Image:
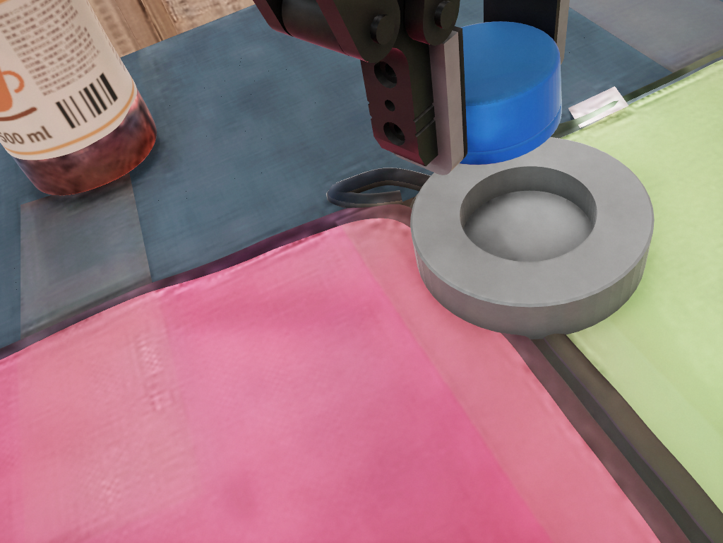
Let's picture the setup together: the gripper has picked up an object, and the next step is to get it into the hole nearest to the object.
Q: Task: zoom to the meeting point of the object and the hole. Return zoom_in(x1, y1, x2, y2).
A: zoom_in(310, 60, 680, 430)
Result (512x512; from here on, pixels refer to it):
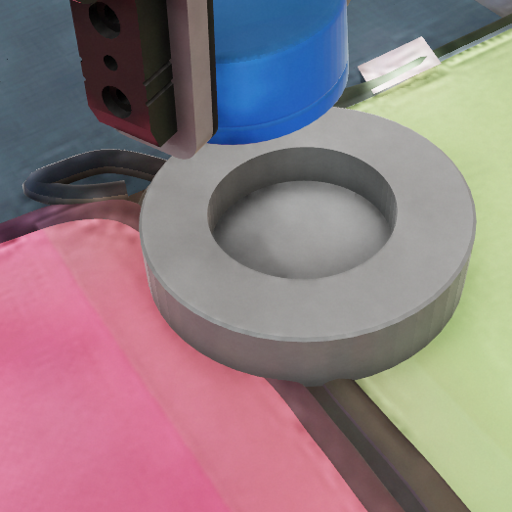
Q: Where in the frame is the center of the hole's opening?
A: (300, 209)
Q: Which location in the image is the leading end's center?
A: (242, 84)
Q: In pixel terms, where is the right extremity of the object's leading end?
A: (348, 73)
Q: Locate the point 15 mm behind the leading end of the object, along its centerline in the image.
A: (236, 17)
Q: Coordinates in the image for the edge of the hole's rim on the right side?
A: (397, 205)
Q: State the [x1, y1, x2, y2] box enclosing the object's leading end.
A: [142, 27, 348, 149]
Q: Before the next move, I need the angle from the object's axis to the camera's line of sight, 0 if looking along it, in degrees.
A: 55°
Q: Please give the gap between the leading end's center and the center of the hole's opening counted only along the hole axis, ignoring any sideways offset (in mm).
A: 41.4 mm
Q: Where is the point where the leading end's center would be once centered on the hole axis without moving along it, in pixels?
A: (301, 63)
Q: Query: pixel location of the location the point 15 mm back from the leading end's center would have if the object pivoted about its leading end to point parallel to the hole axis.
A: (239, 19)
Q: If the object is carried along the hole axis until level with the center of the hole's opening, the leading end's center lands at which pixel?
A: (249, 227)
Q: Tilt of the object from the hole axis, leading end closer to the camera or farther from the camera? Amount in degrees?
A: Closer, 2°
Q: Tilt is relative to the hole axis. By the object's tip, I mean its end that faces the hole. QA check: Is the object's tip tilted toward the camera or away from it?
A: The tip is tilted 2° toward the camera.
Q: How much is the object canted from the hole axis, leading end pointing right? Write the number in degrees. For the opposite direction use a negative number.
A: 2
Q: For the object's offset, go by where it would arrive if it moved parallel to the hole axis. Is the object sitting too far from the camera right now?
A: No
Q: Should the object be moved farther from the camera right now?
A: Yes
